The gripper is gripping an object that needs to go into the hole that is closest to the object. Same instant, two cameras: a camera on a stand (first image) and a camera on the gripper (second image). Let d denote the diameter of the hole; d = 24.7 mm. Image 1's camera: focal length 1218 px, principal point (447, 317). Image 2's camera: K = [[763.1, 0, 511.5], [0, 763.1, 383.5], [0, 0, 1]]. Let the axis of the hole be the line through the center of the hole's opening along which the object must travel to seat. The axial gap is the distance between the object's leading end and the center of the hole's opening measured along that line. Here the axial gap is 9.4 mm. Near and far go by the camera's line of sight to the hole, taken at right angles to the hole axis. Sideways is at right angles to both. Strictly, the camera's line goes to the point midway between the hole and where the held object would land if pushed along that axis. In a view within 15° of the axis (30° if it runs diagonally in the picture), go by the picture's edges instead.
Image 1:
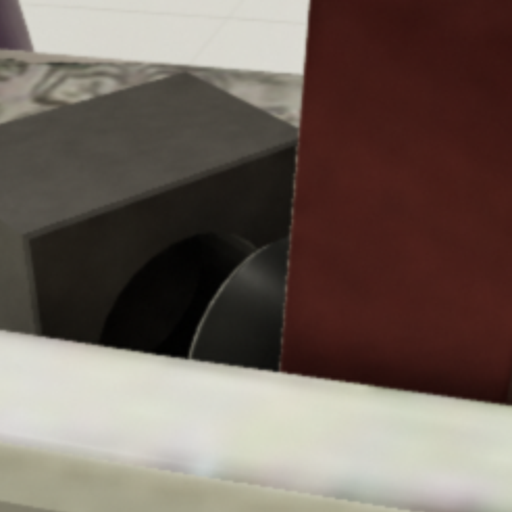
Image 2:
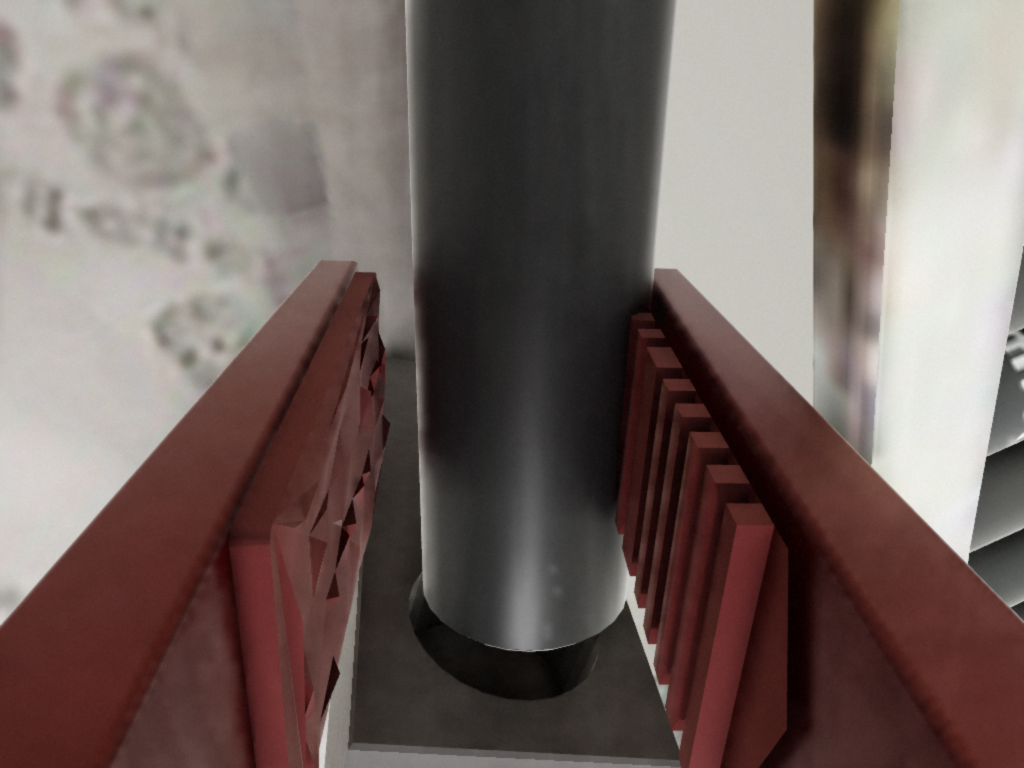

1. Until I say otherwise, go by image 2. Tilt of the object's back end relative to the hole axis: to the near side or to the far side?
Far side

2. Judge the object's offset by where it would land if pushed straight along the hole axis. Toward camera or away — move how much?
5 mm away from the camera.

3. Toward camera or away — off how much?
5 mm toward the camera.

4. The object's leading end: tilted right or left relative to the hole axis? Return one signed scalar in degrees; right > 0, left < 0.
15
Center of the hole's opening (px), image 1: (190, 332)
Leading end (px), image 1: (247, 326)
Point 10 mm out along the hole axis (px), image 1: (245, 371)
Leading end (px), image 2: (525, 591)
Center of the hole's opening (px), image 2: (505, 616)
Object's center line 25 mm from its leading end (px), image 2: (531, 389)
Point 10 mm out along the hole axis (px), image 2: (527, 557)
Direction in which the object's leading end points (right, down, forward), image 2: [-0.02, 0.93, 0.36]
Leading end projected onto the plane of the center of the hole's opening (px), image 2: (504, 649)
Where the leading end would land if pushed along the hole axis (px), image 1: (194, 291)
